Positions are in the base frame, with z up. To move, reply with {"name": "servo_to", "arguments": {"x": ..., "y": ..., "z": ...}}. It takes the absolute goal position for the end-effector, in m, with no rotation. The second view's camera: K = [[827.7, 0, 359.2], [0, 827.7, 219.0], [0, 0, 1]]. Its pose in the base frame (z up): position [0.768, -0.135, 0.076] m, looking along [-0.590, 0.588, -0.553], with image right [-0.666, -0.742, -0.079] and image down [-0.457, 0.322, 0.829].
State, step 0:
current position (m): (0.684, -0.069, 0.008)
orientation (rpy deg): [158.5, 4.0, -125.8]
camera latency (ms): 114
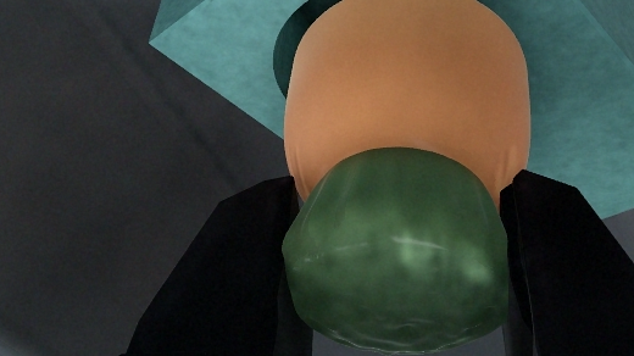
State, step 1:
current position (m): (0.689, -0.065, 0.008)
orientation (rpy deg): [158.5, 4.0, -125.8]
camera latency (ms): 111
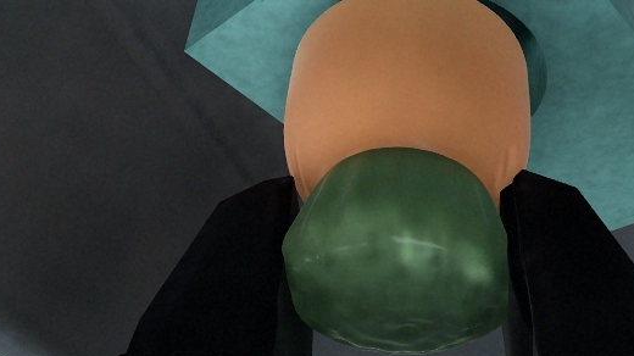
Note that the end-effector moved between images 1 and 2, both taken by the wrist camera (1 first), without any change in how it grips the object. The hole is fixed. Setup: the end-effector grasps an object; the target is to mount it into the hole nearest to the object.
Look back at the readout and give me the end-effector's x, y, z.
(0.689, -0.065, 0.008)
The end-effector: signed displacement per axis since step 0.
(0.005, 0.004, 0.000)
